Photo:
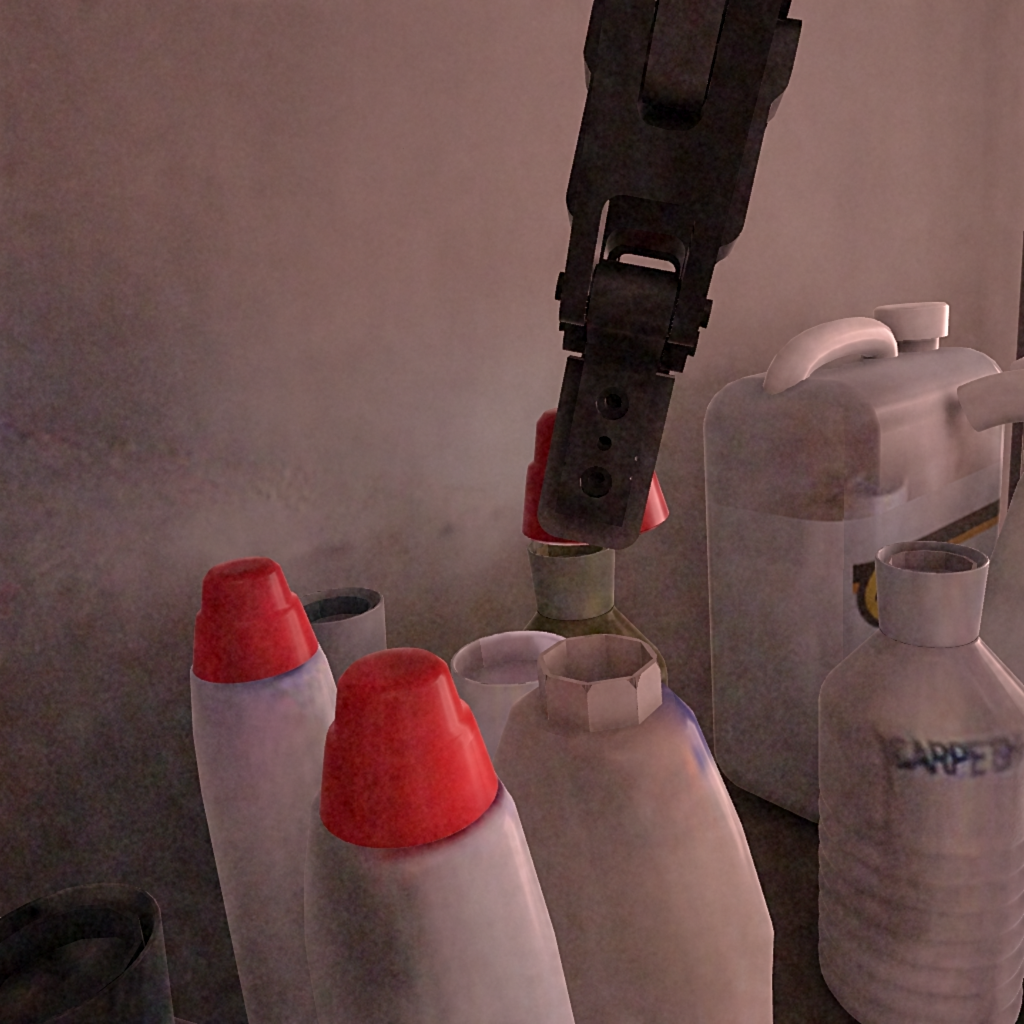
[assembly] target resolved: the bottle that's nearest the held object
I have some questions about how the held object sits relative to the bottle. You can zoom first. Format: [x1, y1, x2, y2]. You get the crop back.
[410, 450, 730, 770]
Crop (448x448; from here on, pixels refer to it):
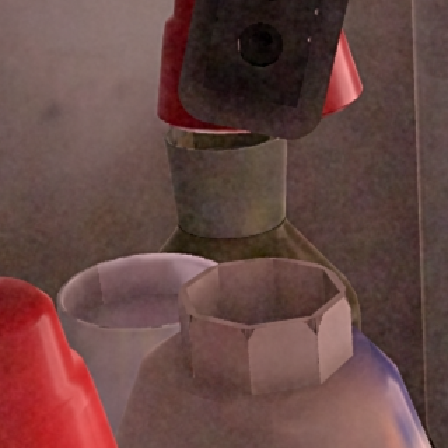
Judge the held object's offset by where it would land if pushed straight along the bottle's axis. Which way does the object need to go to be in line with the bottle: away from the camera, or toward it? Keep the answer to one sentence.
It needs to go toward the camera.
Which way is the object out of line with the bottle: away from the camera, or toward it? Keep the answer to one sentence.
It is out of line away from the camera.
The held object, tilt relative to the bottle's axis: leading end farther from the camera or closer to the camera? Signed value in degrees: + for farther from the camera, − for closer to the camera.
-1
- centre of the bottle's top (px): (261, 290)
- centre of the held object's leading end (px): (259, 104)
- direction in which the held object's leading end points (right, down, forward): [0.14, 0.96, 0.23]
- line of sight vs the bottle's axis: 65°
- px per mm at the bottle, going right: 6.1
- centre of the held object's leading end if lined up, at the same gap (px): (250, 128)
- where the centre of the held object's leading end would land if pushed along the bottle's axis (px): (269, 257)
